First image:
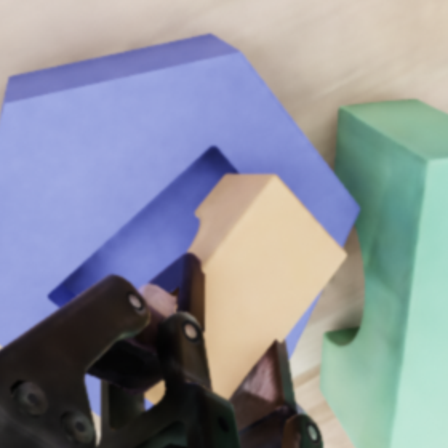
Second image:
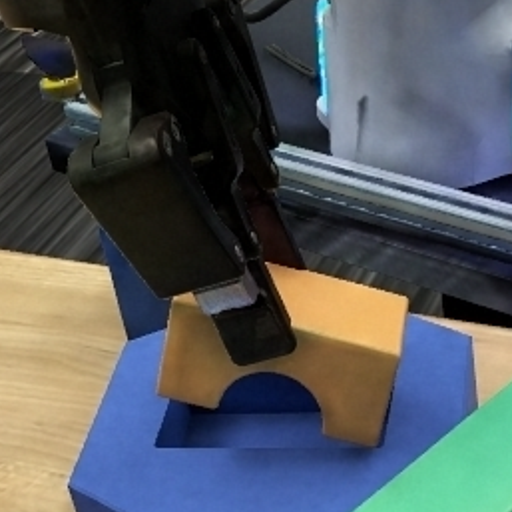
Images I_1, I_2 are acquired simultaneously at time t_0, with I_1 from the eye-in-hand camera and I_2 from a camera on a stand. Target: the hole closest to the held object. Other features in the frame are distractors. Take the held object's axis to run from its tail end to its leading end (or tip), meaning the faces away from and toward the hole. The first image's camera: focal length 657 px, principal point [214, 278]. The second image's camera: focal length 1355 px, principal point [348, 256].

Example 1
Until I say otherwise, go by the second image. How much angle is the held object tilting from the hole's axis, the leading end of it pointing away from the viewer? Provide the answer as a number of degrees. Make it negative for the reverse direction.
-1

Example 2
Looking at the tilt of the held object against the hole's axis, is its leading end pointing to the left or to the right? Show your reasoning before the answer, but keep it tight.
Leading end at [273, 391]
30 mm back along its center line: [291, 320]
If it were straight, that would be at [260, 323]
The difference has a component of 31.5 px to the right
At about 2.99 px/mm, that's 31.5 / 2.99 = 10.5 mm
Its tail end leans asin(10.5 / 30) = 20° that way, so its leading end points to the left
Final answer: Left

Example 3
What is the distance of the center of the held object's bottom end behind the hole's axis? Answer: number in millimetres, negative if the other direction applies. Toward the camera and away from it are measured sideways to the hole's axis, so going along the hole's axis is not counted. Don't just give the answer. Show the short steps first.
The second image: leading end at [273, 391], hole at [277, 406]
The first image: leading end at [195, 288], hole at [166, 259]
Let g be the gap along the axis, d the offset away from the second image's camera, and s the offset to the right in the second image
s ≈ -0.2 mm
In the second image it looks 5.1 mm out along the axis: 0.77 g + 0.64 d = 5.1
In the first image it looks 13.4 mm out along the axis: 0.47 g - 0.69 d - 0.55 s = 13.4
Solving: g = 14.5 mm, d = -9.4 mm
Final answer: -9.4
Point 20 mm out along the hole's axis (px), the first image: [176, 284]
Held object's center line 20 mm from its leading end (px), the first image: [217, 297]
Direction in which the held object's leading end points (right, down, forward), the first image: [-0.40, -0.14, 0.91]
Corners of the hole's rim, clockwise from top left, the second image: [180, 369], [397, 365], [384, 447], [152, 448]
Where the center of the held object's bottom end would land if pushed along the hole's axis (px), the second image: [280, 423]
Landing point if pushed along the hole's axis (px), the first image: [187, 269]
